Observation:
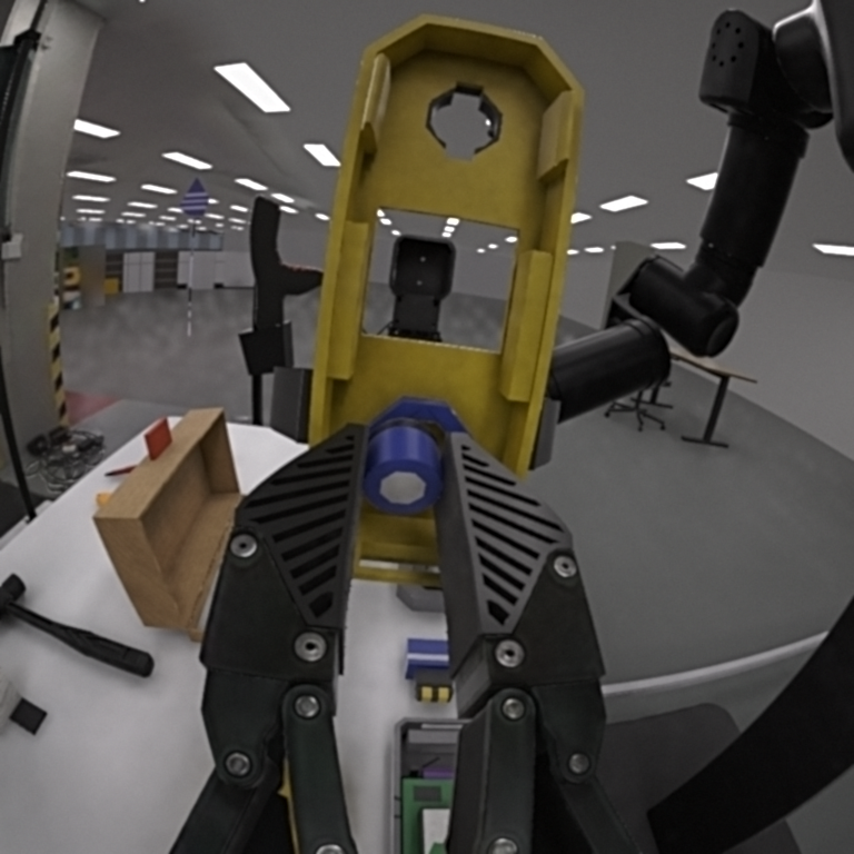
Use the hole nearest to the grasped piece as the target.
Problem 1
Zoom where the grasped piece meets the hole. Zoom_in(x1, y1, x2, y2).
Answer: zoom_in(300, 330, 500, 530)
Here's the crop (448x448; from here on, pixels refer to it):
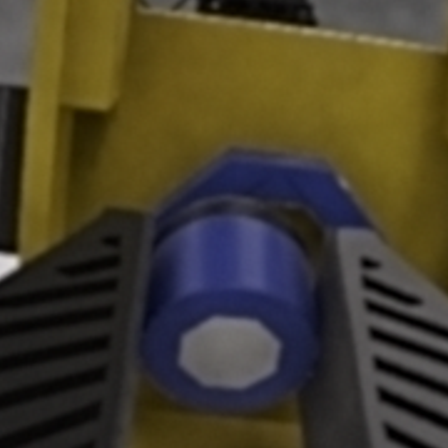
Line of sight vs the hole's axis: 21 degrees
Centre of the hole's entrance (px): [263, 279]
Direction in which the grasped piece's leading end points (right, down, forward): [-0.05, -0.60, 0.80]
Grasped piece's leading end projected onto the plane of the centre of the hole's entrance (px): [226, 231]
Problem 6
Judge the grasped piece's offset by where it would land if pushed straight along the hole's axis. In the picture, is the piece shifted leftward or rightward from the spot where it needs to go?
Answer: It's shifted leftward.
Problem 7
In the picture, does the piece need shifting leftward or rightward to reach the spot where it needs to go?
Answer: It needs shifting rightward.
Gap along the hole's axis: 10.3 mm
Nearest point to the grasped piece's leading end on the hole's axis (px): [267, 304]
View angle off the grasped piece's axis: 39 degrees
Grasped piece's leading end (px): [227, 253]
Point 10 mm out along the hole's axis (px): [267, 303]
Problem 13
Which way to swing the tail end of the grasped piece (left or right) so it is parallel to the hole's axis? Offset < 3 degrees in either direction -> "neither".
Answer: neither
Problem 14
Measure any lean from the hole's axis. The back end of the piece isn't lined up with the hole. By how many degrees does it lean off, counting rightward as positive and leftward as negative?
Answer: -2°
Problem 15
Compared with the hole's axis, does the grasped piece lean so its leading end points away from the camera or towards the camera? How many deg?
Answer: Towards, 20 degrees
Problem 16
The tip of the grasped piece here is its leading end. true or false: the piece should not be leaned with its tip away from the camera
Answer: false
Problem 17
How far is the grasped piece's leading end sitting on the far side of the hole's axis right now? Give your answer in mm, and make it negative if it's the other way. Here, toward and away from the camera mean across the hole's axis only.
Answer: -8.2
